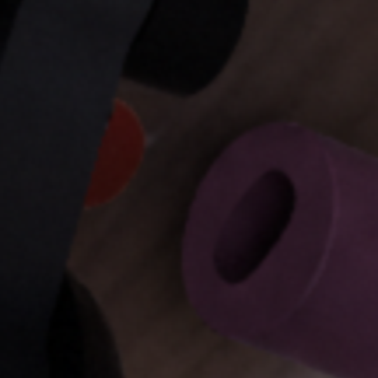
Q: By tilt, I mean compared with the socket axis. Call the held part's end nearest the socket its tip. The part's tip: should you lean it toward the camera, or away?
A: away
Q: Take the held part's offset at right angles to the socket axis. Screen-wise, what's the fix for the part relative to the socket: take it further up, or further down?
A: Take it further down on the screen.
